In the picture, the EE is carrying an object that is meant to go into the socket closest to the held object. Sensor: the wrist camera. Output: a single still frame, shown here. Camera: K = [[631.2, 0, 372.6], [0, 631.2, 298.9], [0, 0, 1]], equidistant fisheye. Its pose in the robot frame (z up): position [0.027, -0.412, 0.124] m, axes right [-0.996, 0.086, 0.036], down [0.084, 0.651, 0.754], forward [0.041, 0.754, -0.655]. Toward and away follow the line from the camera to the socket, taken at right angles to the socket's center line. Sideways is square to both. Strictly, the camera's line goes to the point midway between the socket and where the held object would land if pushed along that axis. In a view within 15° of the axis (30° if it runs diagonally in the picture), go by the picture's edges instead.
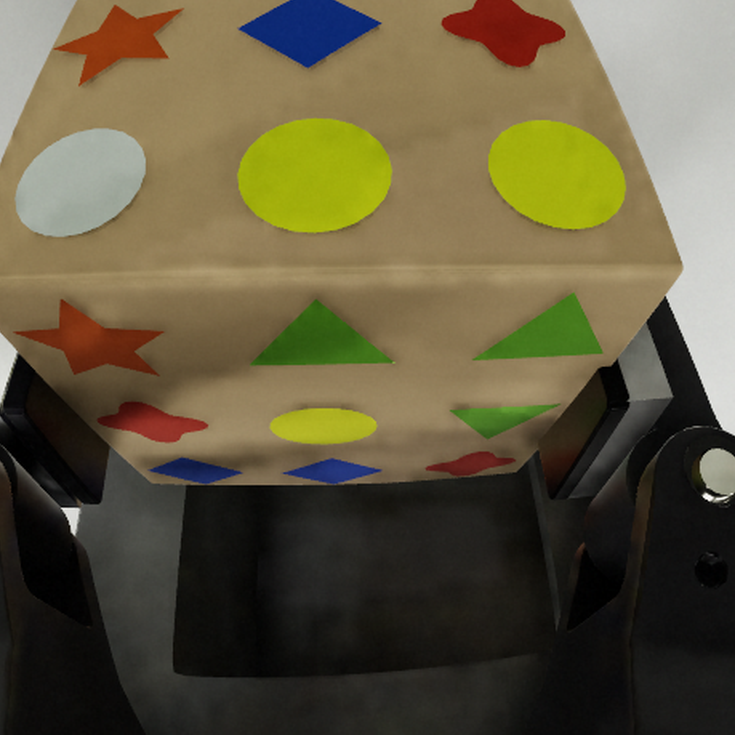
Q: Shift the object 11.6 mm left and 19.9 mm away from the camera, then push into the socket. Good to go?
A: Not yet. That move goes the wrong way. Swing the object's rear end 8° left and 16° away from the camera, pivoting on its leading end. Move the object 11.6 mm left and 19.9 mm toward the camera. Then slide it straight in.
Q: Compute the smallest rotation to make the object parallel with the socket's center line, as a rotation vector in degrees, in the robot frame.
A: [10, 2, 14]
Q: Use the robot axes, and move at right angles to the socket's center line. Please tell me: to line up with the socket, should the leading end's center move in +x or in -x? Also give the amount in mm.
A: +x, 2.1 mm
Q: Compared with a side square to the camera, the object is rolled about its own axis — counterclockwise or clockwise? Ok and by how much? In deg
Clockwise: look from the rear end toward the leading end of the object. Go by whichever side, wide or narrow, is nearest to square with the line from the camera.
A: Clockwise, 4°
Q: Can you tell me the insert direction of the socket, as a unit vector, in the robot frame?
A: [-0.17, 0.99, 0.00]
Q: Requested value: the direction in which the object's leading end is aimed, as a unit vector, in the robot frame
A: [0.08, 0.98, -0.18]
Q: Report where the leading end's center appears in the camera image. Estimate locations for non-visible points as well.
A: (333, 320)
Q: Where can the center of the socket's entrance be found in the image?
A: (347, 488)
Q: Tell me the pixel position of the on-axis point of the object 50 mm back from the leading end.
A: (310, 66)
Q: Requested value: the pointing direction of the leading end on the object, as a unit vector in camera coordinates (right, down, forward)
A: [0.00, 0.51, 0.86]
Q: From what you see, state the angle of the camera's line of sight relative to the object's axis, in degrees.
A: 29°
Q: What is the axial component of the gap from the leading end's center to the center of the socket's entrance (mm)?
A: 13.8 mm
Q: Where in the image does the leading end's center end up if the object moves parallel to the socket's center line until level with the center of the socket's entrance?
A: (357, 367)
